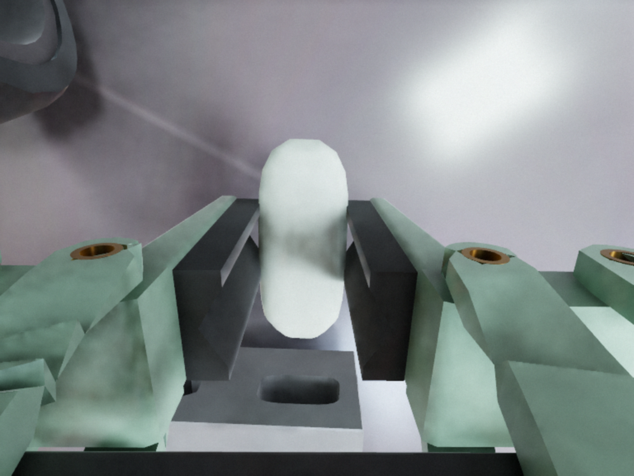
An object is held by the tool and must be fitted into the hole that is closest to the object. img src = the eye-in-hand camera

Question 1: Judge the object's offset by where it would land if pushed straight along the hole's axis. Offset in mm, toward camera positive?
-1.8 mm

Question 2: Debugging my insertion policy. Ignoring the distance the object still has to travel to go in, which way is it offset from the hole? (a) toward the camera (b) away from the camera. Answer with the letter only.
b

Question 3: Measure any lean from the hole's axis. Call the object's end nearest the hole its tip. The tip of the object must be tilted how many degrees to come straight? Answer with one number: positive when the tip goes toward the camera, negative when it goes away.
-1.7°

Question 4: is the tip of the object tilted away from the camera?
no

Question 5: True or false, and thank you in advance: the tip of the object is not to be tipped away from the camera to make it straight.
False
